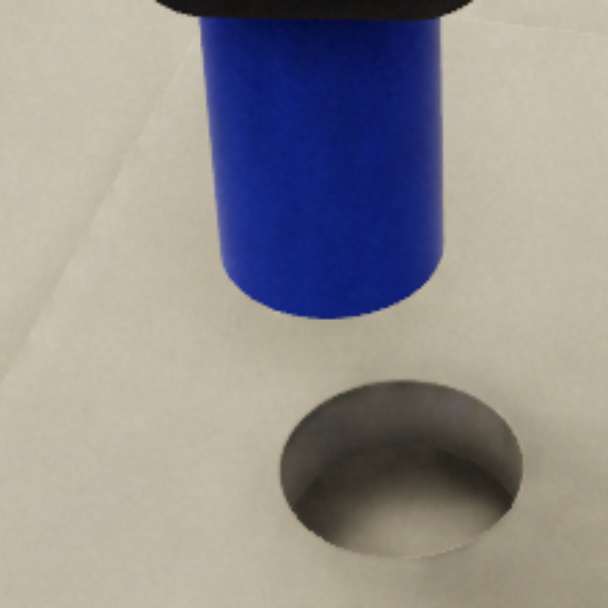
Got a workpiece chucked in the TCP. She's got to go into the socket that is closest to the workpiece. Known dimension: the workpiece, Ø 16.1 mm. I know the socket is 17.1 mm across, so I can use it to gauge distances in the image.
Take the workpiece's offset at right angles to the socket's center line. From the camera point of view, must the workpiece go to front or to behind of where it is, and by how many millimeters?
To front, 9.9 mm
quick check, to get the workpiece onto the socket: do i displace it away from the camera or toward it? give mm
toward the camera, 9.9 mm
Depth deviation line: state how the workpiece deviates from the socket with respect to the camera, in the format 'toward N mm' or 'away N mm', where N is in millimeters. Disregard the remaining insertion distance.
away 9.9 mm
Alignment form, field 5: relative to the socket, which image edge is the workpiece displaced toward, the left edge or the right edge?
Left edge
